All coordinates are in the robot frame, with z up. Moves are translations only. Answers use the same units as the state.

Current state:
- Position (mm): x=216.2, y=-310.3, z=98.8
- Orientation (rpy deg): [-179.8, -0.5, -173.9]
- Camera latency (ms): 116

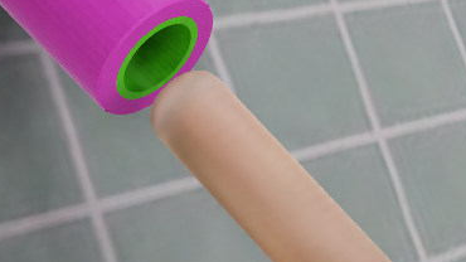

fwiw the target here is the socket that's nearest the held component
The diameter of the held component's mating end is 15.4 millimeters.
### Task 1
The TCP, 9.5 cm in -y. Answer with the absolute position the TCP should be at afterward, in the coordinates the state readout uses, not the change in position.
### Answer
x=216.2, y=-405.3, z=98.8
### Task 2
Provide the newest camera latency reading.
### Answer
116 ms
